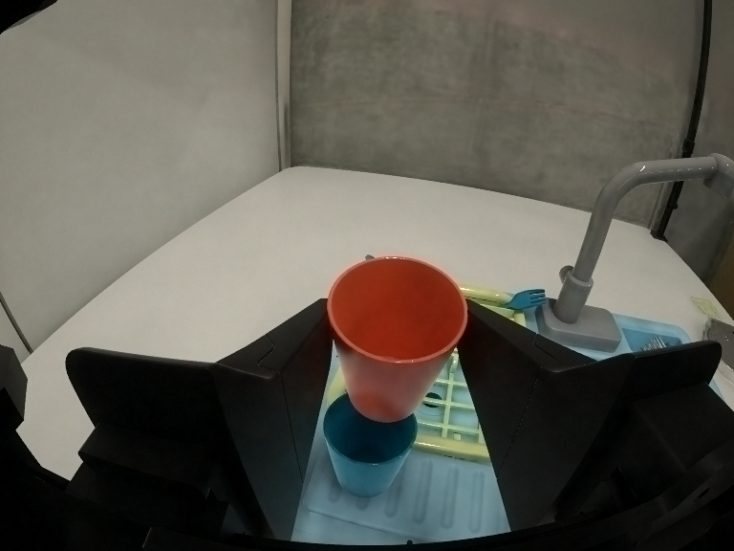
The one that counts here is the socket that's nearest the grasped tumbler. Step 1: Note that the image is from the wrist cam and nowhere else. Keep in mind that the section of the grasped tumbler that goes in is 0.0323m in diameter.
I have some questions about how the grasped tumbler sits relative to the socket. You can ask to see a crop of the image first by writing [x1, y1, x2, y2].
[270, 250, 570, 550]
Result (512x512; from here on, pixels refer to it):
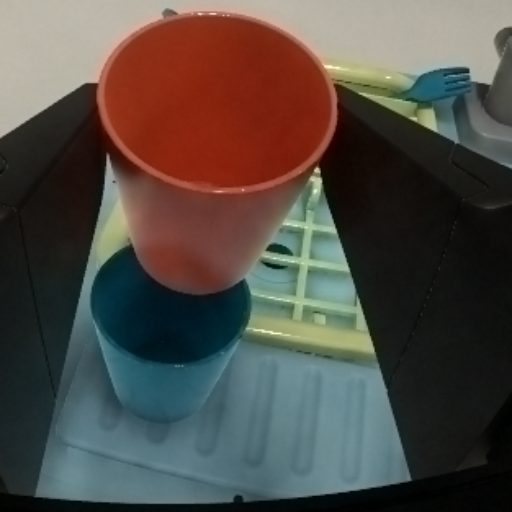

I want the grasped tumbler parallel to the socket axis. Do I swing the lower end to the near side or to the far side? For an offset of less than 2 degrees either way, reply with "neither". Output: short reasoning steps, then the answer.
Lower end at [197, 236]
50 mm back along its center line: [217, 101]
If it were straight, that would be at [219, 65]
The difference has a component of 31.9 px to the near side
At about 3.31 px/mm, that's 31.9 / 3.31 = 9.6 mm
Its rear end leans asin(9.6 / 50) = 11° that way, so its lower end points to the far side
Answer: Near side

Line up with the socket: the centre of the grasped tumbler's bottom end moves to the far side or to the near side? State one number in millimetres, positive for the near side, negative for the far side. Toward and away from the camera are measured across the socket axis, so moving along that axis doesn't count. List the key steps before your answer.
Lower end at [197, 236], socket at [171, 297]
Gap along the axis ≈ 17.6 mm
Pushed straight in, it lands at [191, 277]
Its miss has a component of 21.4 px to the far side
Scale that way ≈ 3.16 px/mm
Offset = 21.4 / 3.16 = 6.8 mm
Answer: 6.8

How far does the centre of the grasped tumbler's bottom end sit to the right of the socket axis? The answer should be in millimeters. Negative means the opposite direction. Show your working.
Lower end at [197, 236], socket at [171, 297]
Gap along the axis ≈ 17.6 mm
Pushed straight in, it lands at [191, 277]
Its miss has a component of 17.9 px right
Scale that way ≈ 3.92 px/mm
Offset = 17.9 / 3.92 = 4.6 mm
Answer: 4.6

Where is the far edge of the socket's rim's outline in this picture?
[179, 239]

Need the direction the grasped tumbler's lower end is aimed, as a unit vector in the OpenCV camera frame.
[-0.03, 0.72, 0.69]

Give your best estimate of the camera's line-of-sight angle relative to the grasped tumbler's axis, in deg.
28
